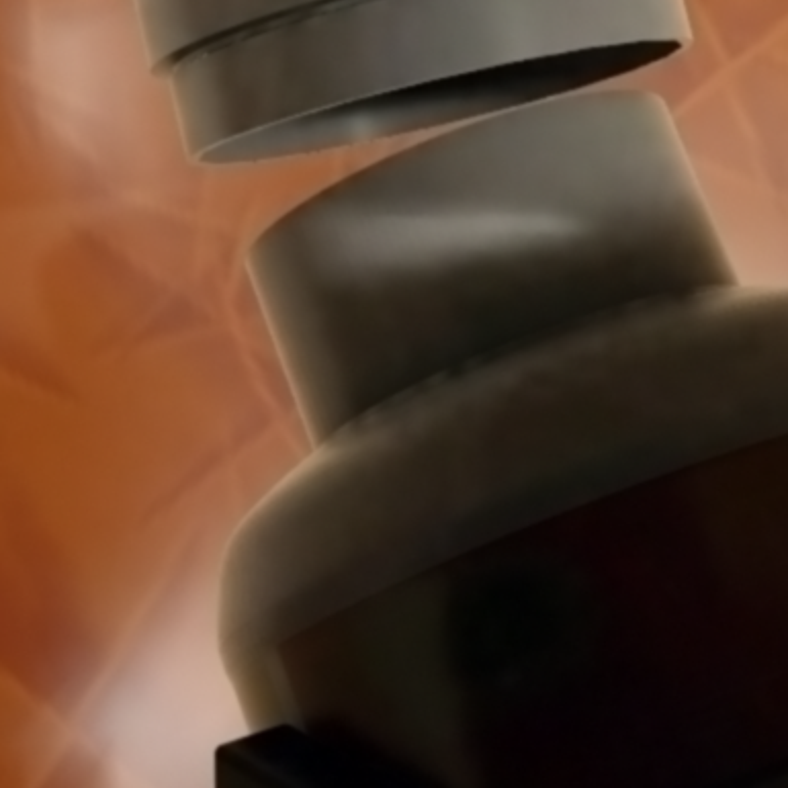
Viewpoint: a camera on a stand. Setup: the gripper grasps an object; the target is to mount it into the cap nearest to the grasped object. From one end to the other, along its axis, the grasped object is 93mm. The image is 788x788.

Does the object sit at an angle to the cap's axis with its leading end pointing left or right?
left
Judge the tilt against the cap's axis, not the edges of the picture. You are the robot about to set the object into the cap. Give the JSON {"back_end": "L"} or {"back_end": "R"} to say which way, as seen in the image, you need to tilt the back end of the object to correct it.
{"back_end": "L"}
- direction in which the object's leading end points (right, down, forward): [-0.34, -0.89, 0.30]
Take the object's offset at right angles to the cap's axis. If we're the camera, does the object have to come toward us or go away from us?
toward us
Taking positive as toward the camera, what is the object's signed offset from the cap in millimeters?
-4.8 mm
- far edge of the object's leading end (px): (472,233)
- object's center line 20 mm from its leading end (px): (556,443)
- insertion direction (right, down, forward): [-0.23, -0.96, 0.13]
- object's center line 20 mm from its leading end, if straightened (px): (520,457)
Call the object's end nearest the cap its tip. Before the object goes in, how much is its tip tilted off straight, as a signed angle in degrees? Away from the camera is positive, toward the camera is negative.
+10°
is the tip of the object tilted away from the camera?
yes
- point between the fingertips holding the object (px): (558,736)
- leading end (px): (456,187)
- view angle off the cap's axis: 85 deg
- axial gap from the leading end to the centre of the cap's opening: 5.8 mm
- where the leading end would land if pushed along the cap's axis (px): (437,110)
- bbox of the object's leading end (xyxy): [246, 90, 665, 279]
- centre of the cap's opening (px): (439,103)
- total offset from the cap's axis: 4.8 mm
